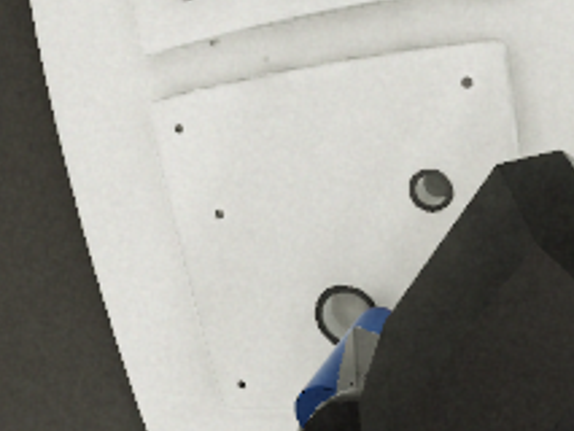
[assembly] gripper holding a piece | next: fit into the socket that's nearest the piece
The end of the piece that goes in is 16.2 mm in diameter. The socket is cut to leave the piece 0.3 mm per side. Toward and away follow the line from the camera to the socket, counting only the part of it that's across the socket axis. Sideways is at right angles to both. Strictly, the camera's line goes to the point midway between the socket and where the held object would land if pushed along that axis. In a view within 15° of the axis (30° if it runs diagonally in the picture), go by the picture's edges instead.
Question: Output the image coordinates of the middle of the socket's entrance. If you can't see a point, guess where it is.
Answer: [347, 318]

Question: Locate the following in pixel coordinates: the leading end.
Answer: [381, 330]

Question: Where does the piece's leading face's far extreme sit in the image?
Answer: [367, 348]

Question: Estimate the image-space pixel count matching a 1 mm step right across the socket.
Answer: 3.2

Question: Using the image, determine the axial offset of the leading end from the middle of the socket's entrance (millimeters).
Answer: 3.0 mm

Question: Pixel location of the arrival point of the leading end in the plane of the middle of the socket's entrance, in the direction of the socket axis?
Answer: [384, 326]
